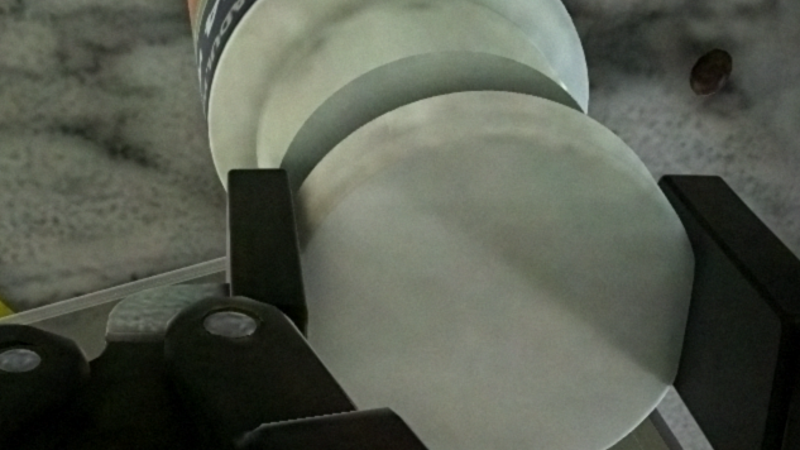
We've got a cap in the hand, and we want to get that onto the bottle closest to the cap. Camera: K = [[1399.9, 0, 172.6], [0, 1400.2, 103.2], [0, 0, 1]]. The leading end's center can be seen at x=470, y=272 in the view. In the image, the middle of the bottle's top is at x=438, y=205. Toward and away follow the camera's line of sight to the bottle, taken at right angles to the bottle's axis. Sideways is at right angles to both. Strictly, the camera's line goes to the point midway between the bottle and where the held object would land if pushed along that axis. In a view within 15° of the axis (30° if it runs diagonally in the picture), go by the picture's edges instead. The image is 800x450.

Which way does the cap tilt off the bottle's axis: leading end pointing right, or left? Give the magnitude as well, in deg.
right, 3°

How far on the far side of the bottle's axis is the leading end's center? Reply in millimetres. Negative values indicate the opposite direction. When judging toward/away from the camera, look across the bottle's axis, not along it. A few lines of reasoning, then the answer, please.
Leading end at x=470, y=272, bottle at x=438, y=205
Gap along the axis ≈ 7.1 mm
Pushed straight on, it lands at x=457, y=240
Its miss has a component of 39.4 px away from the camera
Scale that way ≈ 6.98 px/mm
Offset = 39.4 / 6.98 = 5.6 mm
So: +5.6

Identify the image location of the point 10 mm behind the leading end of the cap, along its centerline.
x=485, y=317

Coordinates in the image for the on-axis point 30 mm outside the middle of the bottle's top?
x=502, y=351

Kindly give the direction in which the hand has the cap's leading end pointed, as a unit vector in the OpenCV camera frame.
[0.03, -0.39, 0.92]
